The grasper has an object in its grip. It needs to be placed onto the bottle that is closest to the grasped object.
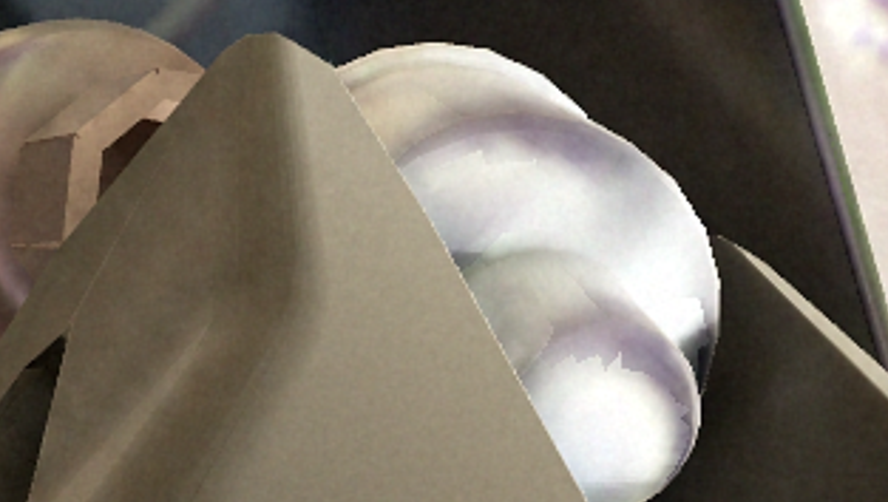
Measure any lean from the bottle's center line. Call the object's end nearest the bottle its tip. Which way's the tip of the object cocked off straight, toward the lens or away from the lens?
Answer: Away
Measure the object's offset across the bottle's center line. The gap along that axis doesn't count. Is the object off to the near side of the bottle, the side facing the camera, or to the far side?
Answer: far
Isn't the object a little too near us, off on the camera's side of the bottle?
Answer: No
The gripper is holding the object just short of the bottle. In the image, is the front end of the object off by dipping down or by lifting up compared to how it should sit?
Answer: up
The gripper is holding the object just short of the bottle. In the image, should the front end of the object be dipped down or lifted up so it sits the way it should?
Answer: down
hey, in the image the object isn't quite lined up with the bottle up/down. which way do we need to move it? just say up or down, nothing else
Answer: up
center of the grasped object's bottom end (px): (420, 254)
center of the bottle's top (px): (193, 204)
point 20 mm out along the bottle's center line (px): (392, 187)
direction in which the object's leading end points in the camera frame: [-0.23, -0.19, 0.95]
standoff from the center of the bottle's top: 15 mm
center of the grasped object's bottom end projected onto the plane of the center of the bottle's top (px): (266, 257)
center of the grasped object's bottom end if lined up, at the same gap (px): (336, 191)
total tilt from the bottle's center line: 19.2°
